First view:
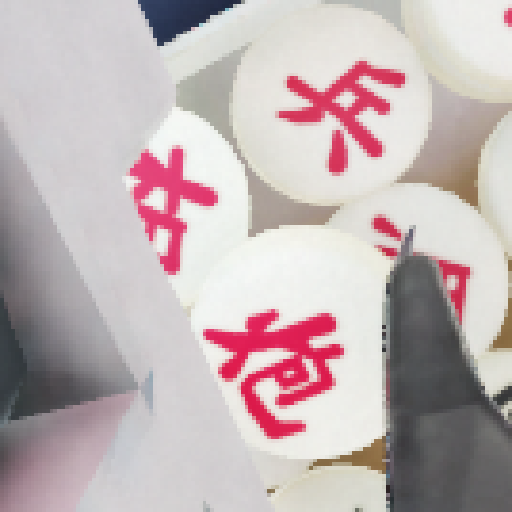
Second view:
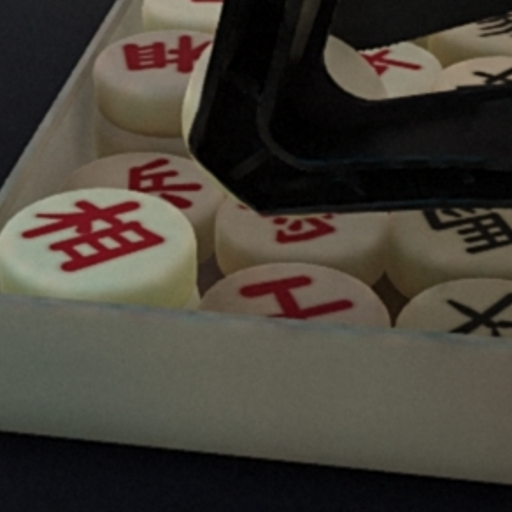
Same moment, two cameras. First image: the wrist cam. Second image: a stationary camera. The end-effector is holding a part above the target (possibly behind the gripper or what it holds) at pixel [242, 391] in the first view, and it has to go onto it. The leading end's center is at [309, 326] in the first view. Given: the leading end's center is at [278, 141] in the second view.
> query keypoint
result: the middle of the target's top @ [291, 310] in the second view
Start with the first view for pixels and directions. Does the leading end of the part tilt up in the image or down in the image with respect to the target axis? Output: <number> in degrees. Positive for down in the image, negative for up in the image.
-25
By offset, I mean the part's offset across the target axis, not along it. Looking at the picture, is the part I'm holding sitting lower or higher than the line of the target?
higher
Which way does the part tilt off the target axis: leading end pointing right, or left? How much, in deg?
right, 9°
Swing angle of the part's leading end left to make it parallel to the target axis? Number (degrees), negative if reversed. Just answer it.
9
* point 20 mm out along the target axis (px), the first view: [246, 397]
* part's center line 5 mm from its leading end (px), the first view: [304, 344]
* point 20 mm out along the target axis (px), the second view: [296, 178]
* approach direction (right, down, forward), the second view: [0.01, 0.79, 0.61]
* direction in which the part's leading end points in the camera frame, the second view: [-0.22, 0.46, 0.86]
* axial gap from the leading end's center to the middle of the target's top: 19 mm
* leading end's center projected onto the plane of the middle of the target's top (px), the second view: [275, 265]
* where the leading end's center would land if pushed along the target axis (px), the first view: [298, 326]
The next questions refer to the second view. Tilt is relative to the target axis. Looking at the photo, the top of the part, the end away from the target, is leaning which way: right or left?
right
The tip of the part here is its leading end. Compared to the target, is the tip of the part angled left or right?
Left.
